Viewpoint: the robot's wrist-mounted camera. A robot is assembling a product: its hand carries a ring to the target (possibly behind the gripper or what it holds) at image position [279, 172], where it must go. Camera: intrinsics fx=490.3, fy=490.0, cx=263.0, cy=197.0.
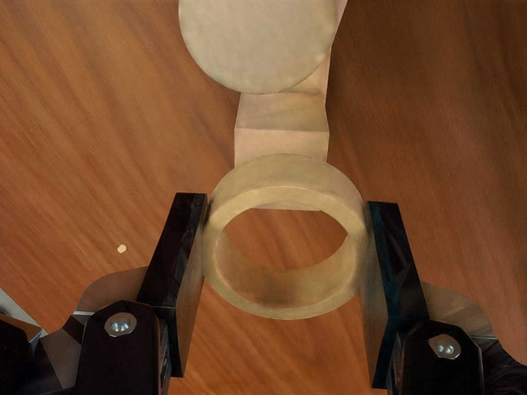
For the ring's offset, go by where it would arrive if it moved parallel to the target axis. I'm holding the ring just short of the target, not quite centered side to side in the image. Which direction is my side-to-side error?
Rightward.
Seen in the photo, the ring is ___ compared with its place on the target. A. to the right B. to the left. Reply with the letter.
A
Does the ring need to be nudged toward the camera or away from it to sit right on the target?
Away from it
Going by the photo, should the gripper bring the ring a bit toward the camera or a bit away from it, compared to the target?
A bit away from the camera, 3.0 mm.
